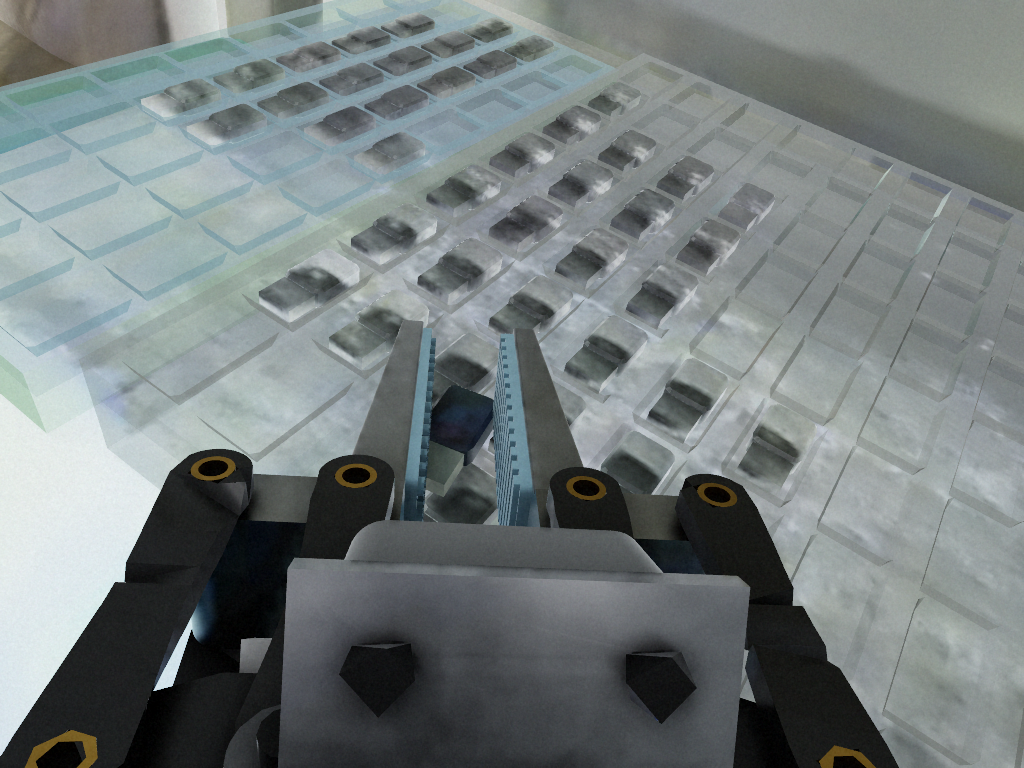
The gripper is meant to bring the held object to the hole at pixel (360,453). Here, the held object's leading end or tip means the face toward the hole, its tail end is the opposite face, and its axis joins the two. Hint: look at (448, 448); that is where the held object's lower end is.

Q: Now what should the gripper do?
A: Tilt the held object's tail end 3.6 deg right, pivoting on its leading end. Twist it 10.9 deg clockwise, as seen from its tail end. Shift the held object 20.8 mm left. Then slide it straight in.
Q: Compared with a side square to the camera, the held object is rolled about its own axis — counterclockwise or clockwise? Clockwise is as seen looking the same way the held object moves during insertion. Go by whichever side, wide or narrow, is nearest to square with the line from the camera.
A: clockwise
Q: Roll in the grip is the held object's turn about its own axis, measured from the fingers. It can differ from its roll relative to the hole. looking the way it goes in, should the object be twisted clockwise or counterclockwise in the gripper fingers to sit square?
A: counterclockwise
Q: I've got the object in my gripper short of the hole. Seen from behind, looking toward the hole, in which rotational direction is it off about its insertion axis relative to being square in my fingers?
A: Clockwise
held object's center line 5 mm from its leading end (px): (449, 434)
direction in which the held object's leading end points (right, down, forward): [-0.10, 0.71, 0.69]
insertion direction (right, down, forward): [-0.16, 0.70, 0.70]
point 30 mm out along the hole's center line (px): (363, 364)
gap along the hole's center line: 5.5 mm
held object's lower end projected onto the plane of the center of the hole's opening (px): (446, 462)
